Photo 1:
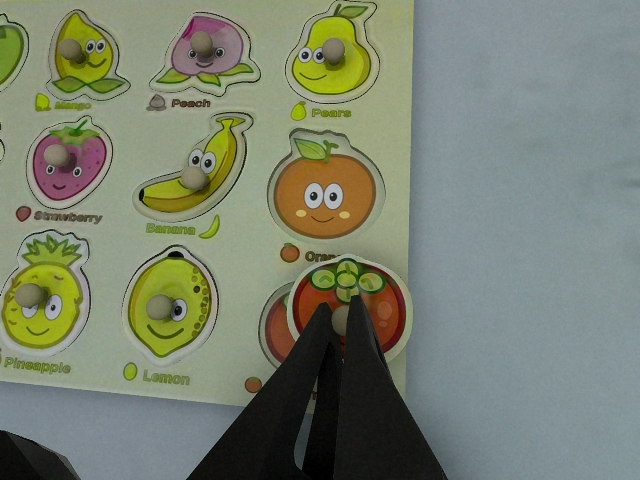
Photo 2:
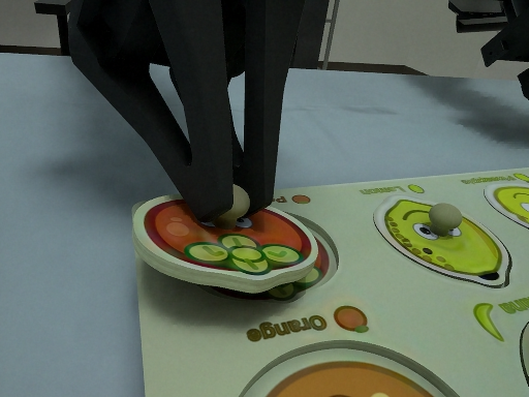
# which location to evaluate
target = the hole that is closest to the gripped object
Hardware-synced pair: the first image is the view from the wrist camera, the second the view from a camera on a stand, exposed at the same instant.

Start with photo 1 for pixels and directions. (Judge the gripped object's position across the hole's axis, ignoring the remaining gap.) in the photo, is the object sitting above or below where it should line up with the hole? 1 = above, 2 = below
1
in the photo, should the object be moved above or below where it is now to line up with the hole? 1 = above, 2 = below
2
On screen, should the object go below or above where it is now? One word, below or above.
below
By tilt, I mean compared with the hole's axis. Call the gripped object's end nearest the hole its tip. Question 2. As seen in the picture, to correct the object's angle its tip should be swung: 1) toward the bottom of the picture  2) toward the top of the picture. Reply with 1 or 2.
1
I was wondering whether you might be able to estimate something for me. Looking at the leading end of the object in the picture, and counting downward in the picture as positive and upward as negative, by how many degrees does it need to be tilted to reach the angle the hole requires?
+6°
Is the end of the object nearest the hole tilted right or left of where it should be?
right
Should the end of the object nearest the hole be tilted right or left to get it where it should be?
left
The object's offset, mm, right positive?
15 mm
